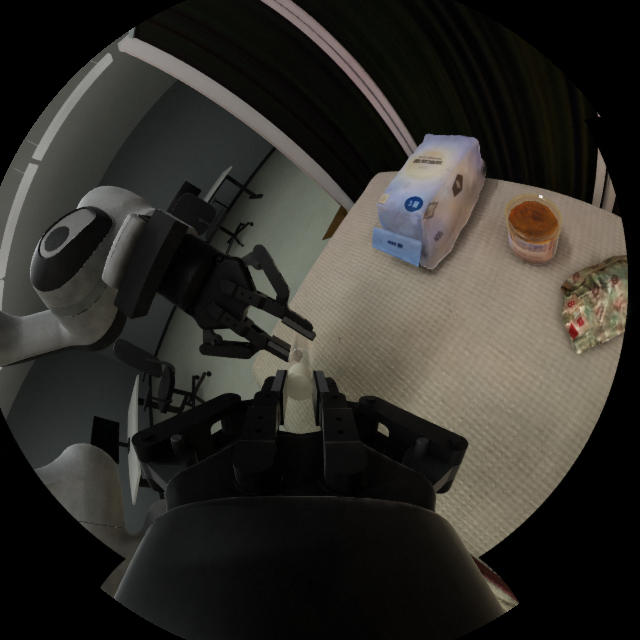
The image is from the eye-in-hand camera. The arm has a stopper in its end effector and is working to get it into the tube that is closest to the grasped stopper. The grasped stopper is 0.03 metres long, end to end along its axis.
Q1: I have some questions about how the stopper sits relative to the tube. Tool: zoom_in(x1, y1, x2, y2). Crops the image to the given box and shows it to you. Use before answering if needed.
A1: zoom_in(250, 310, 350, 410)
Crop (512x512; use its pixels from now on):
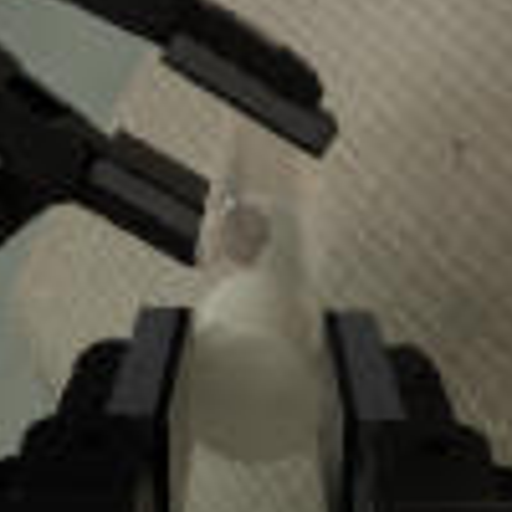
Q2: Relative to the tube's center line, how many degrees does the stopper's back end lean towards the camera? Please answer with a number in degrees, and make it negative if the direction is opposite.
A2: 0
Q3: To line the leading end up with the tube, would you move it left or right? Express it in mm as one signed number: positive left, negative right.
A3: 0
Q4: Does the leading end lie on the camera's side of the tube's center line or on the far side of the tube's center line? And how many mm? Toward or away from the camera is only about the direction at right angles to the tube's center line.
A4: Far side, 6 mm
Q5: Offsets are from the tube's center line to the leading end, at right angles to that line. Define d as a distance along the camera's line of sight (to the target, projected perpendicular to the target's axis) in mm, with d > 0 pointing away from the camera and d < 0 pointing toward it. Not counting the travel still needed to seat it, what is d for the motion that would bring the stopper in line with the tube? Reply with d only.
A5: -6
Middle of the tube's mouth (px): (259, 255)
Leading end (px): (254, 319)
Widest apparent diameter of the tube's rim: 110 px
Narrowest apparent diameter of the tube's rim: 103 px
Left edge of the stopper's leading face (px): (200, 317)
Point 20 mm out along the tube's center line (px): (257, 297)
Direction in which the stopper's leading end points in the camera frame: [-0.07, -0.15, 0.99]
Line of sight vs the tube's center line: 18°
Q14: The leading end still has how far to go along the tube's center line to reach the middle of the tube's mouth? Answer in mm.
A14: Unclear at this size: roughly 3 to 24 mm. A closer look would help.
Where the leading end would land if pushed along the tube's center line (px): (255, 293)
